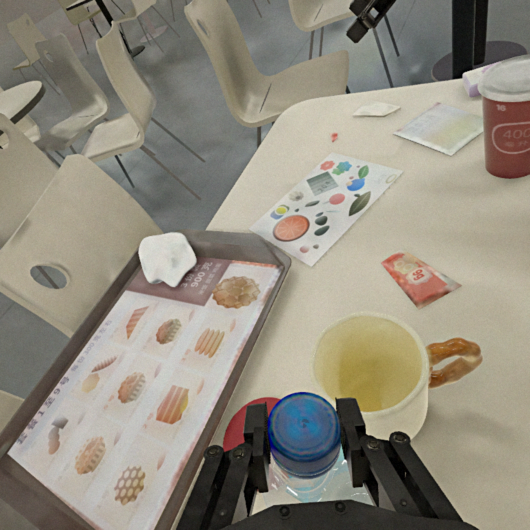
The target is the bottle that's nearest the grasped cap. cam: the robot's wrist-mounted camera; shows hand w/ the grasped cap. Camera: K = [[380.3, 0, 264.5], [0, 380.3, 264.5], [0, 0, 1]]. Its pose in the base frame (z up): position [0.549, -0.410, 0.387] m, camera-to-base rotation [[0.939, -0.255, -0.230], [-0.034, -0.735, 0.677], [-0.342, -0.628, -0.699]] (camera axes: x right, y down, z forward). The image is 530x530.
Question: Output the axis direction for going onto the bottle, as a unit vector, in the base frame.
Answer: [0.00, 0.00, -1.00]

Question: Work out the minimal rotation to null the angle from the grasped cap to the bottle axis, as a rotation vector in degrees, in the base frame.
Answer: [9, -15, 0]

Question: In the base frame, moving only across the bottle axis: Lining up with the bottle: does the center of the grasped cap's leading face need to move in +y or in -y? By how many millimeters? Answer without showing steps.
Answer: -y, 0.1 mm

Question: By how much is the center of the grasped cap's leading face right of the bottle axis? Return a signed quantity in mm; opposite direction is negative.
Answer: 8.0

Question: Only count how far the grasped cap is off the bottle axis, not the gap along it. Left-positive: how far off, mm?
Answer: -8.0 mm

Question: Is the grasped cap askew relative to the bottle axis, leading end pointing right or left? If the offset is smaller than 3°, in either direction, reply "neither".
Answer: Left

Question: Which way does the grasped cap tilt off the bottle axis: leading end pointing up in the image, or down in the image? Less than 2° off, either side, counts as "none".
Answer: Down

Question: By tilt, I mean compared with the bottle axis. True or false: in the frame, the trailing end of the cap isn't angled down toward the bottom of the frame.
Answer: True
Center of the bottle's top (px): (294, 451)
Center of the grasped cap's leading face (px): (304, 442)
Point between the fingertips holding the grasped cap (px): (302, 412)
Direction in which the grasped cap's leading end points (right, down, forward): [0.10, 0.78, 0.62]
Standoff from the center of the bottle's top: 10.3 mm
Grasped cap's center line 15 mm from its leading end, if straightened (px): (295, 431)
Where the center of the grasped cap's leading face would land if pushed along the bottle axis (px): (310, 449)
